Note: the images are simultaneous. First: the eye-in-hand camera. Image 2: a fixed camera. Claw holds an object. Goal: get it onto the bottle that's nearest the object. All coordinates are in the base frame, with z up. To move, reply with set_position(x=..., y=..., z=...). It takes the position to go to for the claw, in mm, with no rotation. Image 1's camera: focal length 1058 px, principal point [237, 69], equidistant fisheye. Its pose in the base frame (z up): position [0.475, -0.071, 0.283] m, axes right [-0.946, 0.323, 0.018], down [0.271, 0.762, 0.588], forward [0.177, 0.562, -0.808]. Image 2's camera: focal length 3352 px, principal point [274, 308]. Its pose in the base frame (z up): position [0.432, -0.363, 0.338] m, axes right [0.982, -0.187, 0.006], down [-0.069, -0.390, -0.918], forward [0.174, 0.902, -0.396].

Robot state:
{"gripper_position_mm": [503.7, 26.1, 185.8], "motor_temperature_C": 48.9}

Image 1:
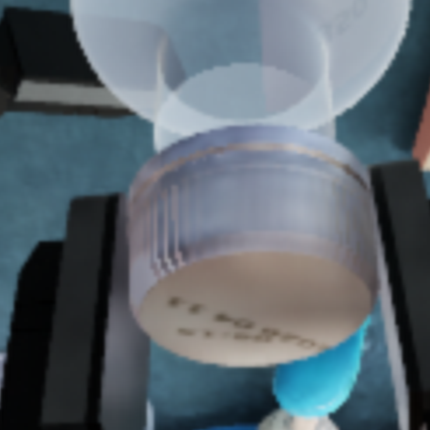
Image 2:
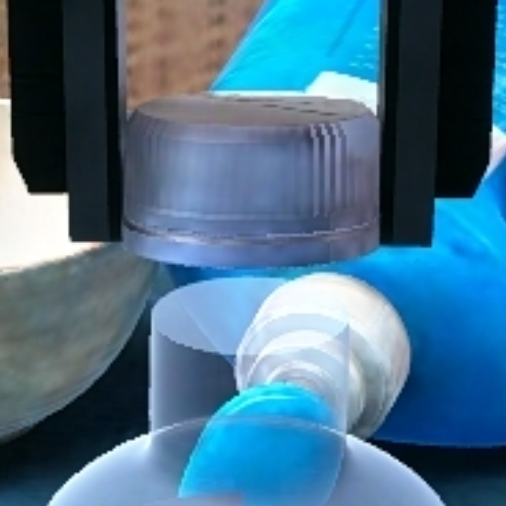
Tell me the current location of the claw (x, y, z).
[503.7, 26.1, 185.8]
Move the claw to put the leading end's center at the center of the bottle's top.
set_position(x=502.6, y=21.3, z=178.1)
